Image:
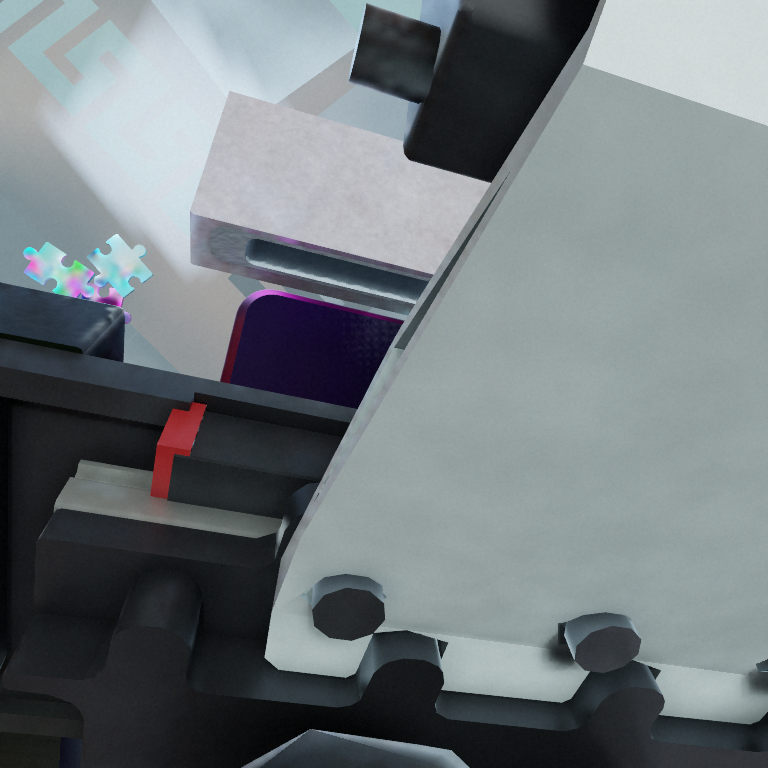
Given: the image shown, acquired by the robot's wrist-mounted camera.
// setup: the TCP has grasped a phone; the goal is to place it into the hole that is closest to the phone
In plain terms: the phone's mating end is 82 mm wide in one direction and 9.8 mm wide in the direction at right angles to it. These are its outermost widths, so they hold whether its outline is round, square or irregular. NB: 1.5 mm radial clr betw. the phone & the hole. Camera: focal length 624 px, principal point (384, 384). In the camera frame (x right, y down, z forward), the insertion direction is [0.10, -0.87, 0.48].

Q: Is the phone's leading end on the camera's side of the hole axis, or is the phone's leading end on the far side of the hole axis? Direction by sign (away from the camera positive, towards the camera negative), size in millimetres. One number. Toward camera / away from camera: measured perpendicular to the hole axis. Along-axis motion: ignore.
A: 12.4
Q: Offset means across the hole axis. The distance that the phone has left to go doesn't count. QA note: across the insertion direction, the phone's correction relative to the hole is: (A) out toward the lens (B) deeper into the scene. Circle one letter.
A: A
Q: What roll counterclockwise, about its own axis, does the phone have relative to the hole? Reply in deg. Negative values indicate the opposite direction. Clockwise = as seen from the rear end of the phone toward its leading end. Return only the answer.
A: 0
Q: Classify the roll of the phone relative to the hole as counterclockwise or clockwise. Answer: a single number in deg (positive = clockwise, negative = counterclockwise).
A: 0
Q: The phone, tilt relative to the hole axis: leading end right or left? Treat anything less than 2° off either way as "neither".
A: neither
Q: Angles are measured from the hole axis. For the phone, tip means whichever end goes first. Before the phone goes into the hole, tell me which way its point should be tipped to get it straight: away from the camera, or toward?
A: Away
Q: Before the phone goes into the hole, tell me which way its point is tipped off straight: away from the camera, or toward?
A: Toward
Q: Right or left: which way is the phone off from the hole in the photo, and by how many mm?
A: Left, 2.5 mm
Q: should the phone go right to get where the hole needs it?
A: yes
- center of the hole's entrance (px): (380, 282)
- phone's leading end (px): (368, 315)
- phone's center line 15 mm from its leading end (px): (362, 356)
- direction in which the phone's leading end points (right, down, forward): [0.13, -0.92, 0.37]
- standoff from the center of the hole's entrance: 4.2 mm
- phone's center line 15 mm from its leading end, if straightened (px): (363, 354)
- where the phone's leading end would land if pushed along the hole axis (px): (370, 304)
